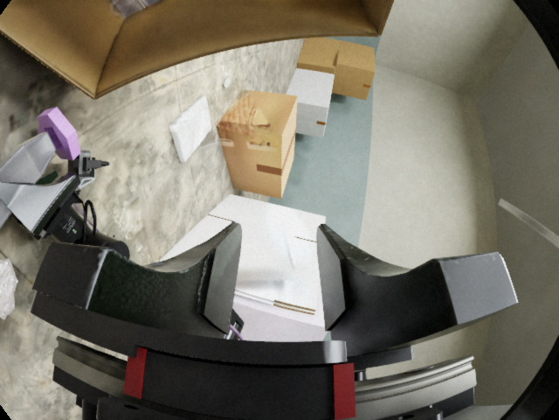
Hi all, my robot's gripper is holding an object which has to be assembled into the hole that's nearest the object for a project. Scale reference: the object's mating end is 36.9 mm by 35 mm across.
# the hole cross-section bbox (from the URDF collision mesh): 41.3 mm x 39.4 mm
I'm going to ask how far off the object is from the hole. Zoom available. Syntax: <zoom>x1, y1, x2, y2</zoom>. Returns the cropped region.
<zoom>0, 100, 100, 200</zoom>
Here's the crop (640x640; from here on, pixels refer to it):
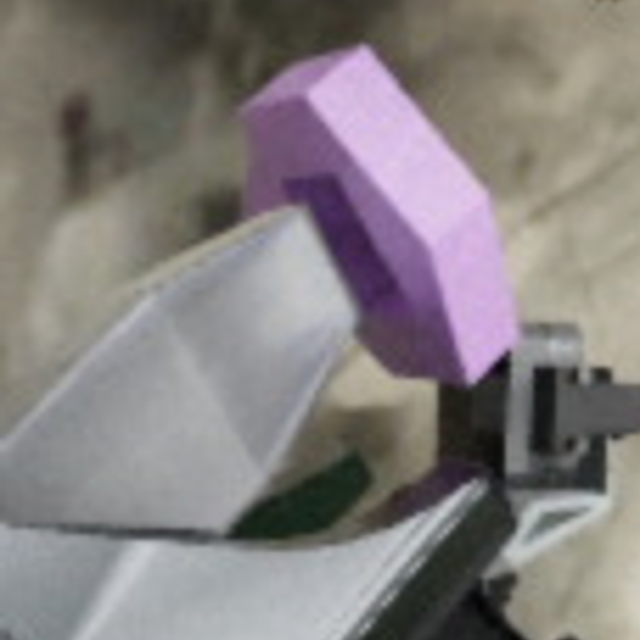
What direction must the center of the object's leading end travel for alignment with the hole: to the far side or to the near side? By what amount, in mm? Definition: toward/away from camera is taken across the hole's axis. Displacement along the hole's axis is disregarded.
Can't tell exactly from this view: probably between 10 mm to the near side and 8 mm to the far side. I'd look again from closer, or from another side.
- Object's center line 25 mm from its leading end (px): [234, 335]
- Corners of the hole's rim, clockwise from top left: [278, 180], [336, 172], [421, 320], [357, 316]
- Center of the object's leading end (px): [312, 264]
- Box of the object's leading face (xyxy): [261, 201, 367, 321]
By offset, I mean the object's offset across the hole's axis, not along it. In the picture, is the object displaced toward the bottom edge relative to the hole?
No
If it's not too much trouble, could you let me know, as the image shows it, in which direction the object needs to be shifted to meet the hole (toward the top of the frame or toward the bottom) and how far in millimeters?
Toward the bottom of the frame, 3 mm
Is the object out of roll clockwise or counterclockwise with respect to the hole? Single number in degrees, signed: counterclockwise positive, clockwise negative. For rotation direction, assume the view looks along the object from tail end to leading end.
2
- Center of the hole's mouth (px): [346, 249]
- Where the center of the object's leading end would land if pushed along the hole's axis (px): [342, 235]
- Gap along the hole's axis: 10 mm
